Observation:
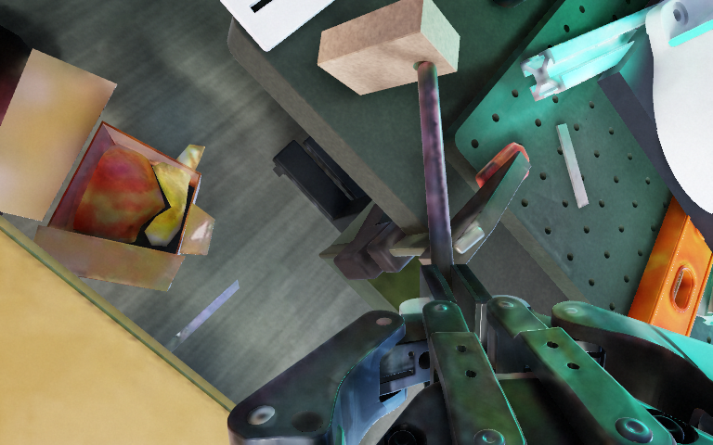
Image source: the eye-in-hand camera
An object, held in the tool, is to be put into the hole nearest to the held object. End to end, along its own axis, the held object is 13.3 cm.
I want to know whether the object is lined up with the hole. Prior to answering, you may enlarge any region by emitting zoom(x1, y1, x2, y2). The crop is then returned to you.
zoom(370, 40, 470, 140)
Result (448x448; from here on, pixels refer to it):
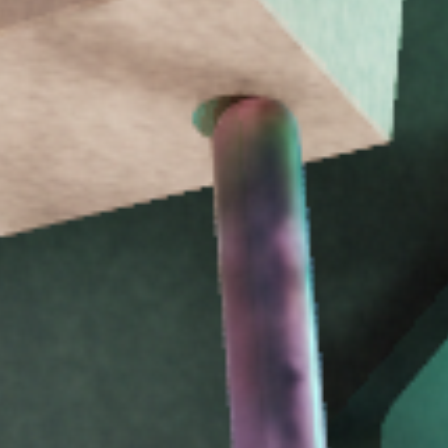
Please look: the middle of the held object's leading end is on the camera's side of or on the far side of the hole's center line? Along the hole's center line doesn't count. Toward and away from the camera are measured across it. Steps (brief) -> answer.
Leading end at (253, 116), hole at (240, 119)
Gap along the axis ≈ 2.3 mm
Pushed straight in, it lands at (255, 96)
Its miss has a component of 24.1 px towards the camera
Scale that way ≈ 5.04 px/mm
Offset = 24.1 / 5.04 = 4.8 mm
So: camera's side
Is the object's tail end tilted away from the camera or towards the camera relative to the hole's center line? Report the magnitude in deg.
4° towards
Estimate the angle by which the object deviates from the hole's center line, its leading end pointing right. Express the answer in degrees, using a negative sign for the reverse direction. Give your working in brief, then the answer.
Leading end at (253, 116)
30 mm back along its center line: (274, 375)
If it were straight, that would be at (227, 383)
The difference has a component of 45.8 px right
At about 9.89 px/mm, that's 45.8 / 9.89 = 4.6 mm
Its tail end leans asin(4.6 / 30) = 9° that way, so its leading end points left
So: -9
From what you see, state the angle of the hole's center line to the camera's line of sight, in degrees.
60
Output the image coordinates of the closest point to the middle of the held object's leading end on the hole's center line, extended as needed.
(238, 139)
